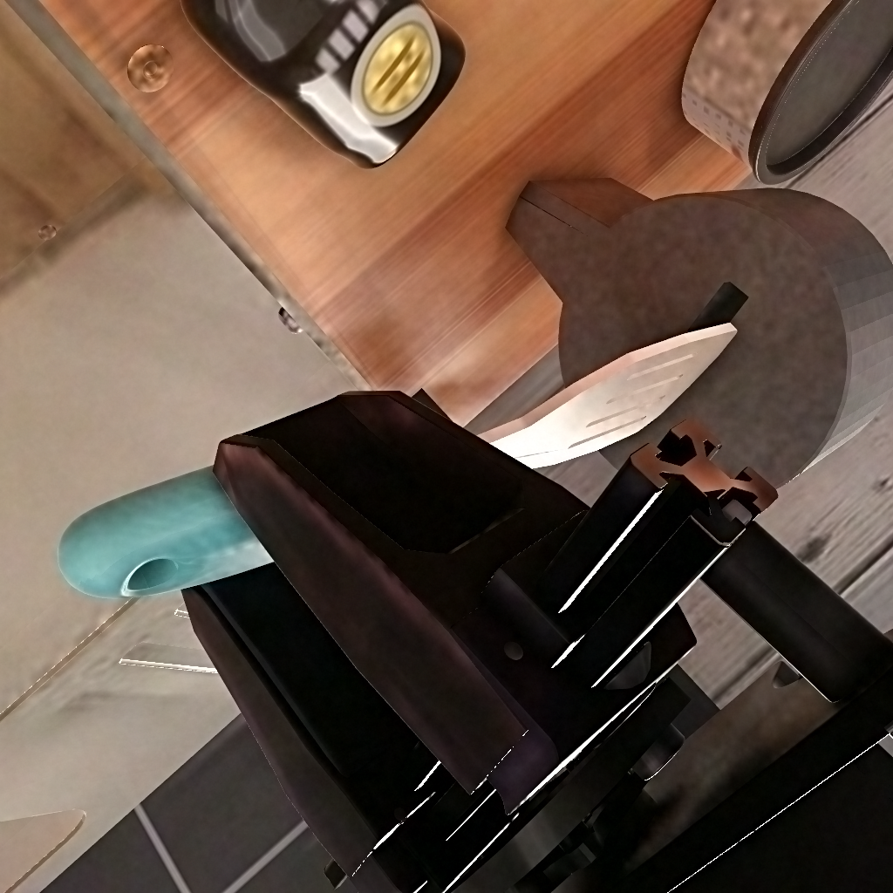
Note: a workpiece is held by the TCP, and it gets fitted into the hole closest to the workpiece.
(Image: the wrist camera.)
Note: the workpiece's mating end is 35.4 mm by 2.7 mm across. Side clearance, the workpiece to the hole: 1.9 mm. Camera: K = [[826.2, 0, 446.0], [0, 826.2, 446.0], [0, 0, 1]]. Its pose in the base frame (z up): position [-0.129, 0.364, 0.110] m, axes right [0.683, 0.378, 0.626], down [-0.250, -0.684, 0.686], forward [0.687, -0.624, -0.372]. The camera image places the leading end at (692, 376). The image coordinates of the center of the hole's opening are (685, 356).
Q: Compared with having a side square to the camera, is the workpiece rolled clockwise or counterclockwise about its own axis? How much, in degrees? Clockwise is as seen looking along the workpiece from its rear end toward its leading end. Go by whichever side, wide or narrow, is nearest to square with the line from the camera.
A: 26 degrees counterclockwise
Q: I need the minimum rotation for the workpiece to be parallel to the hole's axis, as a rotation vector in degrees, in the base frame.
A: [0, 2, 0]
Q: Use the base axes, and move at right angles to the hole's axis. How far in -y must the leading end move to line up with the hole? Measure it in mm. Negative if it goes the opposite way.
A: -2.2
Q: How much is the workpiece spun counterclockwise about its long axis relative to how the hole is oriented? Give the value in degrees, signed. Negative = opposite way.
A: -5
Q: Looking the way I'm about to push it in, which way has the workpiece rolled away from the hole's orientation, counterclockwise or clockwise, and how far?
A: Clockwise, 5°.
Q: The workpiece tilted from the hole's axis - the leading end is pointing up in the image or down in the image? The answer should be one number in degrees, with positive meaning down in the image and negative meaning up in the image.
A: 2
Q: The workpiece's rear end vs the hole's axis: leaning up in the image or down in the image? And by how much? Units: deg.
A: 2 degrees up
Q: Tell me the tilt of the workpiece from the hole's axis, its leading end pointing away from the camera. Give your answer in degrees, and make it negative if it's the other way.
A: -1
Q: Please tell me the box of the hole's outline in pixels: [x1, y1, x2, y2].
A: [629, 278, 749, 426]
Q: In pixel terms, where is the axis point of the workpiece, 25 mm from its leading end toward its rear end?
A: (632, 396)
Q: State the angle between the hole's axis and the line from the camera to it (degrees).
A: 29
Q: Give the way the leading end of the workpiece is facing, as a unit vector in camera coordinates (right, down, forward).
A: [0.70, -0.22, 0.68]
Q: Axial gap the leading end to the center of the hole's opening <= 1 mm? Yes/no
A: yes
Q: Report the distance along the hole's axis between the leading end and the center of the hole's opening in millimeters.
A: 0.5 mm
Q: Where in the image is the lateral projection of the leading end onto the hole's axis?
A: (684, 356)
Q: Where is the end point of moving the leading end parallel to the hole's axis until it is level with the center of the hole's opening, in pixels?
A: (693, 375)
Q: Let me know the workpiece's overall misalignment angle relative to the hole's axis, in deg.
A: 2
